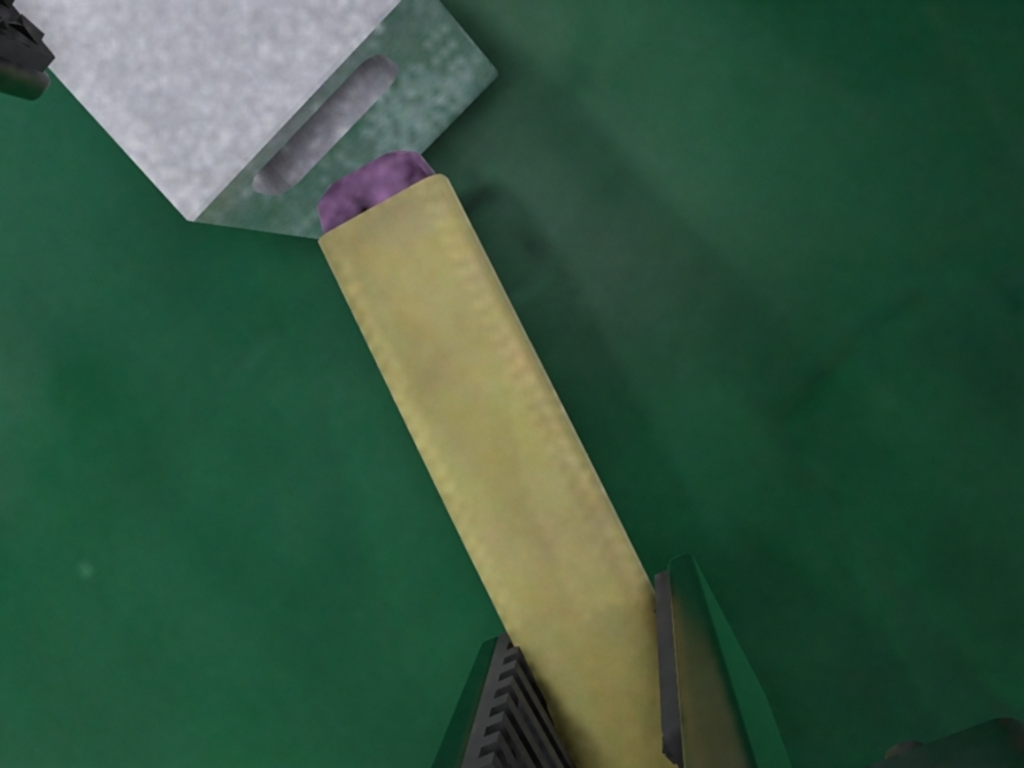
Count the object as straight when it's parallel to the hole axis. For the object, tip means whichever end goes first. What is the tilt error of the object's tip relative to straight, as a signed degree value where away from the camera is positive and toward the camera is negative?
+2°
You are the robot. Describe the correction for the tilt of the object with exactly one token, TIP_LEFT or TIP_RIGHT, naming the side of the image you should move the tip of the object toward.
TIP_LEFT
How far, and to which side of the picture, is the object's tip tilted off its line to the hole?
16° to the right
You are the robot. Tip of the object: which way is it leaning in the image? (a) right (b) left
a
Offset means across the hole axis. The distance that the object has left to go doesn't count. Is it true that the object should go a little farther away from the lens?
No
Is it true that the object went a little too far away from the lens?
Yes
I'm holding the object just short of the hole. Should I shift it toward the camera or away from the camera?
I should shift it toward the camera.
